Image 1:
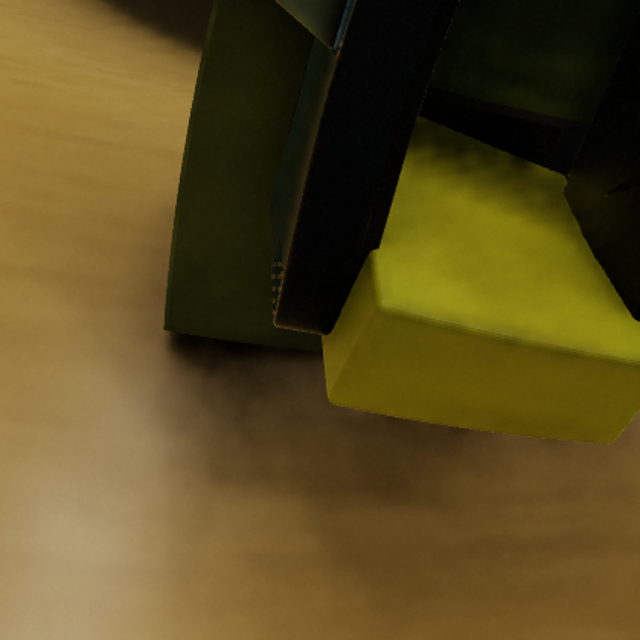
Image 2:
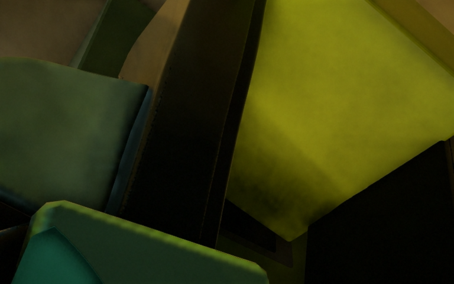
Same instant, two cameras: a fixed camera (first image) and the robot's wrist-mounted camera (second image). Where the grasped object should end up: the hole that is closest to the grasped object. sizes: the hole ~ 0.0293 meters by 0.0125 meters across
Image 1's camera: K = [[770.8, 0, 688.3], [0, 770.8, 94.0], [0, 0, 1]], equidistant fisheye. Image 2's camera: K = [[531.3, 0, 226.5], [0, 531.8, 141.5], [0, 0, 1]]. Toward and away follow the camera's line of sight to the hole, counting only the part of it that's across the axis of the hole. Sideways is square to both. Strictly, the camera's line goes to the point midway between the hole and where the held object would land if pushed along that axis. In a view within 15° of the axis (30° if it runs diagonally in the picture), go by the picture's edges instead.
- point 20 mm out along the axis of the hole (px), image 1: [468, 264]
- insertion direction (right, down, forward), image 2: [-0.58, 0.60, 0.55]
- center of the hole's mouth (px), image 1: [437, 147]
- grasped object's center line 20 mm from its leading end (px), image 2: [316, 76]

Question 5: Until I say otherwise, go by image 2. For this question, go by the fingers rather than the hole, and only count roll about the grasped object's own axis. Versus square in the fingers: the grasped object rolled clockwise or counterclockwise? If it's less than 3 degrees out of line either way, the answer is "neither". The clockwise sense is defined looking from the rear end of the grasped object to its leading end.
clockwise
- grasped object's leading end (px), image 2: [219, 163]
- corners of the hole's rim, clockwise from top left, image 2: [119, 109], [274, 193], [276, 254], [100, 168]
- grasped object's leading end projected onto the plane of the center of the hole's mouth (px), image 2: [199, 184]

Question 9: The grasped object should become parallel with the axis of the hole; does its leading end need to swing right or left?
right

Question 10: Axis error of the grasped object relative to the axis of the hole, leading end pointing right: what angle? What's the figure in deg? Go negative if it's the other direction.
-3
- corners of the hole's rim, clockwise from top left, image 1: [333, 76], [564, 128], [527, 206], [306, 166]

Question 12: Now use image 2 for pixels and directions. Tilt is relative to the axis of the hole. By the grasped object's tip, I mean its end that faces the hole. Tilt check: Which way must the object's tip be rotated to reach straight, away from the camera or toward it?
The tip must be rotated 3° toward the camera.

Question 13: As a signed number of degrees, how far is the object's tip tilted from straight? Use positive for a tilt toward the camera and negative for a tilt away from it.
-3°
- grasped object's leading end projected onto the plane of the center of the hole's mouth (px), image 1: [436, 144]

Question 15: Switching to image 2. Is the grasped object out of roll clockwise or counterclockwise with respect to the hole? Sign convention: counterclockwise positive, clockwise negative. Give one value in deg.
-10

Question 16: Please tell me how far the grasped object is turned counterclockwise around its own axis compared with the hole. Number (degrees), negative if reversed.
-10
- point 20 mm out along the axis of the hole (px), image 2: [283, 94]
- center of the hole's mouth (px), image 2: [197, 182]
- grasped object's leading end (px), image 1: [443, 172]
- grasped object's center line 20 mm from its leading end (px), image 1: [480, 289]

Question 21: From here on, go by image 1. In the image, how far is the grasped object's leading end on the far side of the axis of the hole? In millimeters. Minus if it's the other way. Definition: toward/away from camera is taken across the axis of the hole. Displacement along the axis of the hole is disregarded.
0

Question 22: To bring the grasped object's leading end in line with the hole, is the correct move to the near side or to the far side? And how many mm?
0 mm
